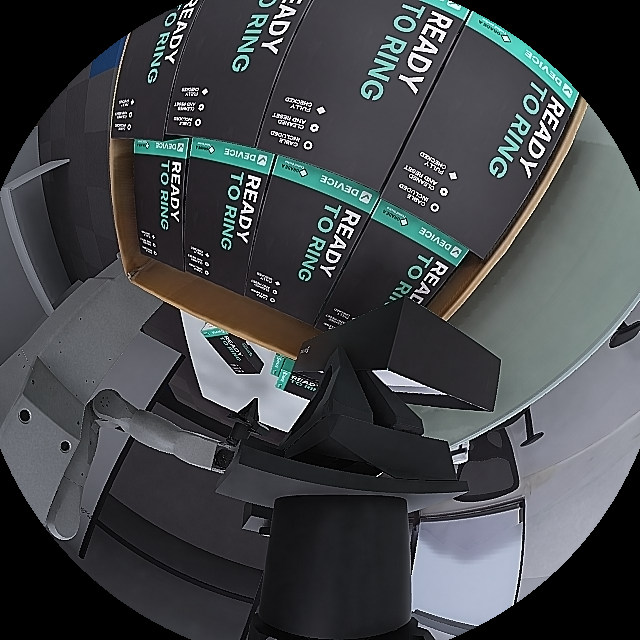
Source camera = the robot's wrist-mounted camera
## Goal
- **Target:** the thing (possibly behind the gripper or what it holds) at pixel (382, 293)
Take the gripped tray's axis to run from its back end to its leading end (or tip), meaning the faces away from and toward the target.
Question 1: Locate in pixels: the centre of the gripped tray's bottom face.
[379, 349]
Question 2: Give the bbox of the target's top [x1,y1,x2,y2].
[313, 194, 471, 357]
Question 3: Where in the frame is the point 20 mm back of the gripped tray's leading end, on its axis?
[373, 370]
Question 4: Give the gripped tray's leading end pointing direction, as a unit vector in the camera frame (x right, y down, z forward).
[0.33, -0.89, 0.31]
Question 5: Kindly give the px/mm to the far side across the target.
0.7
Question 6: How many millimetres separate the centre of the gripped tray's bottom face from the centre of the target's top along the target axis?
80.4 mm
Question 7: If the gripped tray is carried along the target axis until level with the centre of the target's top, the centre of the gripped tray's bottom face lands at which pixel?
[382, 298]
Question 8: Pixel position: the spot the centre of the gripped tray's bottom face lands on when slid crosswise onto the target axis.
[380, 344]
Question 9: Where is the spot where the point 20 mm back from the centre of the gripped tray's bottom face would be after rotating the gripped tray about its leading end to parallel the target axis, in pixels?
[378, 367]
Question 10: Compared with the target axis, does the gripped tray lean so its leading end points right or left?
right
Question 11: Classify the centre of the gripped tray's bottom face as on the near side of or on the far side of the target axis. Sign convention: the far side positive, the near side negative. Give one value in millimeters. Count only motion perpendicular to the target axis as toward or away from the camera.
7.0
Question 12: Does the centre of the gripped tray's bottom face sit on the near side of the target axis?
no
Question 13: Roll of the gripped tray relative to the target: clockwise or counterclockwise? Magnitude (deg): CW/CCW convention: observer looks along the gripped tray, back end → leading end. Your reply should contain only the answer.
clockwise, 8 degrees
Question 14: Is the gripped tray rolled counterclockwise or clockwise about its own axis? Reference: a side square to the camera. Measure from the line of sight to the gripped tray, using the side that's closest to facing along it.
clockwise
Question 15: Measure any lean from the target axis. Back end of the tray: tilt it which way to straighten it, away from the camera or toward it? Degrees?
Toward the camera, 26°
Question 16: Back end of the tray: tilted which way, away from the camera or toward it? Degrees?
Away from the camera, 26°
